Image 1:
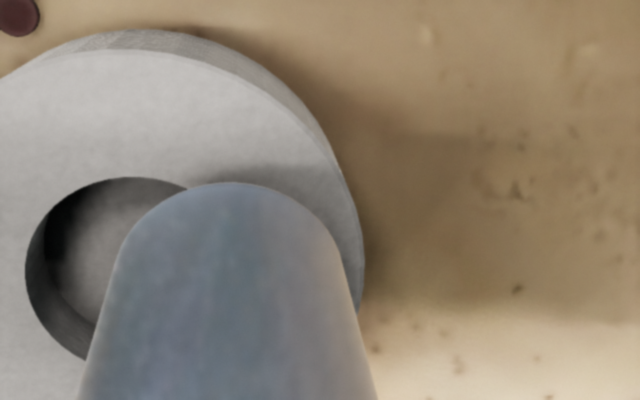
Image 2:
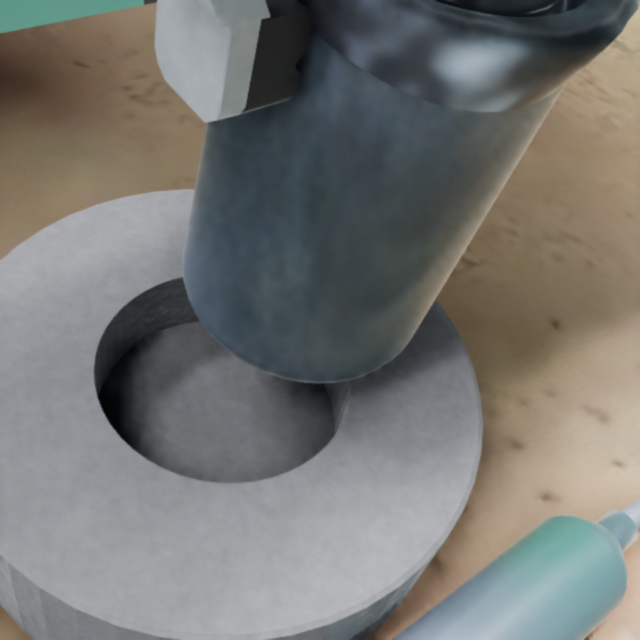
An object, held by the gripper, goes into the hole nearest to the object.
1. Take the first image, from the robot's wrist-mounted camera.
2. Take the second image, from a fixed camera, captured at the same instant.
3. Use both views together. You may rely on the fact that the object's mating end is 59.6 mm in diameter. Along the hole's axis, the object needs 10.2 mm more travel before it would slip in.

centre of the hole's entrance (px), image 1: [138, 280]
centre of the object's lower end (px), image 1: [230, 279]
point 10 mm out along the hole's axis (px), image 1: [133, 297]
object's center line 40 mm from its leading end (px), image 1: [229, 378]
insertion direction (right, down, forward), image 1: [-0.10, -0.35, 0.93]
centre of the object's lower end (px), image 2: [301, 285]
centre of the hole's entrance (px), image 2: [226, 368]
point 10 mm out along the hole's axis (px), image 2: [230, 342]
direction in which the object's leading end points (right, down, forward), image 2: [-0.25, 0.58, 0.78]
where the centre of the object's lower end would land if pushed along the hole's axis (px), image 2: [294, 311]
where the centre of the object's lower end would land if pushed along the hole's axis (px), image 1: [231, 263]
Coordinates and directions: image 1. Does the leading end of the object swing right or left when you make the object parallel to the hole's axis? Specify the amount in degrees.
right, 1 degree
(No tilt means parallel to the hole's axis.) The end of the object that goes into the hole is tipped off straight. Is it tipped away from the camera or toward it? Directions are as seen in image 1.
toward
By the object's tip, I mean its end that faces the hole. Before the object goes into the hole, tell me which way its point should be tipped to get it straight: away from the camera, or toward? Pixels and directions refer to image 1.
Away
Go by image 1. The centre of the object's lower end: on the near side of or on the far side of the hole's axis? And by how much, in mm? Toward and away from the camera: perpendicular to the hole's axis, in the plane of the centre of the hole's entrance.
near side, 9.3 mm
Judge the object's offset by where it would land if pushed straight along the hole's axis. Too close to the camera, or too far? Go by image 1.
Too close.
